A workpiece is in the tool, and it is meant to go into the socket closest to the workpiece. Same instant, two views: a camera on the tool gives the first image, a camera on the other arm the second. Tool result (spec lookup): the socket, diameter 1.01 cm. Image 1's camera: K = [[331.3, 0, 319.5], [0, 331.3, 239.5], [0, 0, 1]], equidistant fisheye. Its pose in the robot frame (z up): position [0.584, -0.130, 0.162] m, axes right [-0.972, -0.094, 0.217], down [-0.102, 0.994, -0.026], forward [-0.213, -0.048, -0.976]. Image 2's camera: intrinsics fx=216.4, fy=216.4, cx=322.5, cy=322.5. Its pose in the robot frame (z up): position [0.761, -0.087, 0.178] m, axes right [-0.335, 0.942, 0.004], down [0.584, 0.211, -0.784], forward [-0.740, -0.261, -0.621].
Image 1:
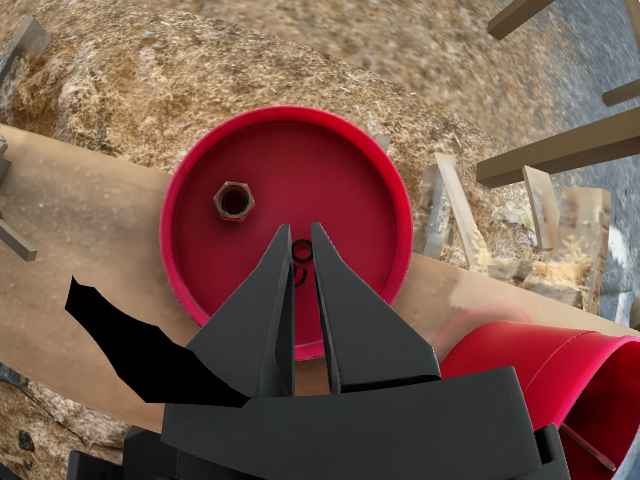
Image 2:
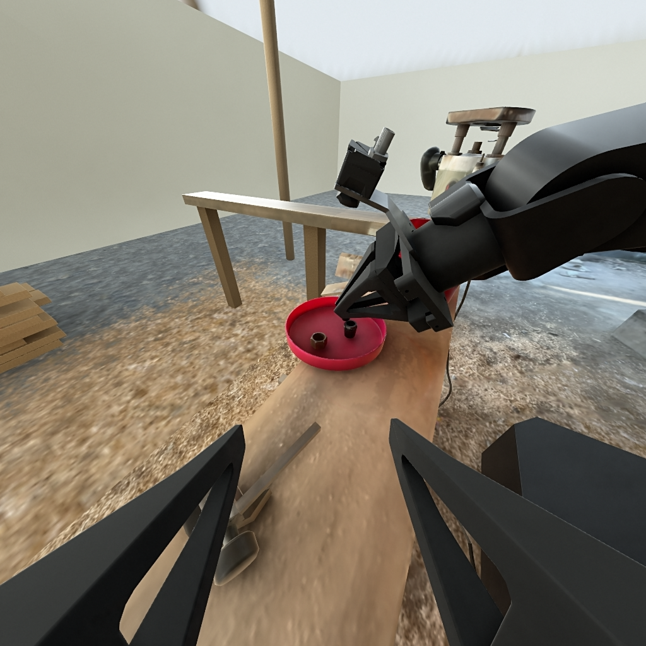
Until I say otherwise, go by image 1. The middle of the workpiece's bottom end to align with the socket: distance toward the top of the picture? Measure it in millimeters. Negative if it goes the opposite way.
-7
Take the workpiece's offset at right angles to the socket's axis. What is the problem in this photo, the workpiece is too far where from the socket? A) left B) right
B
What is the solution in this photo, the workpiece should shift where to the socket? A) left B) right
A
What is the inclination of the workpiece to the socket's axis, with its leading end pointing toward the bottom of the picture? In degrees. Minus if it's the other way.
11.7
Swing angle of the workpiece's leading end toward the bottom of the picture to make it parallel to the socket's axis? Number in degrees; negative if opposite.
-11.7
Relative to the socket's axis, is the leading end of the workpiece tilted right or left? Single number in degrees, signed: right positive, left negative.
12.3
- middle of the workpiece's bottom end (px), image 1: (304, 257)
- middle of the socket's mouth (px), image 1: (291, 272)
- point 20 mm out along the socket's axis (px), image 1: (298, 276)
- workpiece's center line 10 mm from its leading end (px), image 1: (303, 253)
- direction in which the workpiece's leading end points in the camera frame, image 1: [0.00, 0.23, 0.97]
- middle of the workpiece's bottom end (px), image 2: (346, 318)
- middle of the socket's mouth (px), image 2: (350, 323)
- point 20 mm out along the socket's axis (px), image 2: (352, 309)
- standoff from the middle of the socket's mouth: 2 mm
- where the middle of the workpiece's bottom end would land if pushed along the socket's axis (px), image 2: (345, 320)
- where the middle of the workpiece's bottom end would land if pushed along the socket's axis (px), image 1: (303, 257)
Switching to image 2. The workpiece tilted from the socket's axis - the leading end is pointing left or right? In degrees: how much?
Can't tell exactly from this view: probably between 0.0 degrees and 36.0 degrees right. I'd look again from closer, or from another side.
